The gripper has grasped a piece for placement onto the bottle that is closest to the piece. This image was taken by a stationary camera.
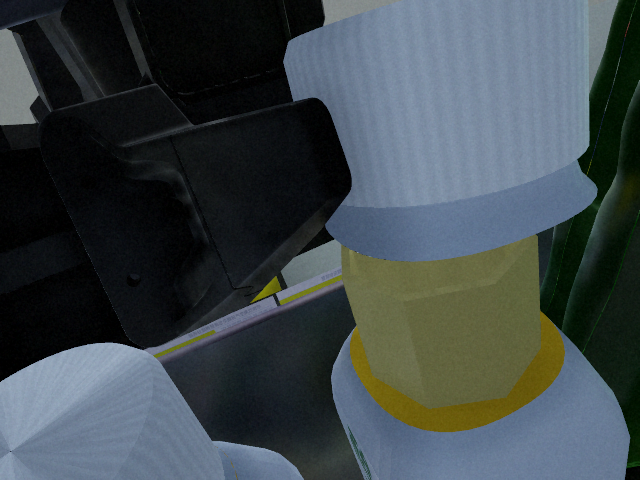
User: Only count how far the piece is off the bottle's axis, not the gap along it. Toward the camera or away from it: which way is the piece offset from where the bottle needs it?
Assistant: Toward
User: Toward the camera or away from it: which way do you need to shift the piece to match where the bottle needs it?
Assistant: Away
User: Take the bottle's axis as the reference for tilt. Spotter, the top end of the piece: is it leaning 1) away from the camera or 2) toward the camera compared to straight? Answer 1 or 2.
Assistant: 1
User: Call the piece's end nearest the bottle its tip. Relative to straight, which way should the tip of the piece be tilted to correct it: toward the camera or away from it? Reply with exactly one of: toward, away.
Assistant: away
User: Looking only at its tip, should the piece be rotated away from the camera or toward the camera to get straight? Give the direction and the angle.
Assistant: Away from the camera, 7.9°
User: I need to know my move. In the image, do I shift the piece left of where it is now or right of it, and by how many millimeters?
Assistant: Left of it, 3.4 mm
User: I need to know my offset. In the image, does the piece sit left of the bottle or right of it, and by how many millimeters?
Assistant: Right of it, 3.4 mm
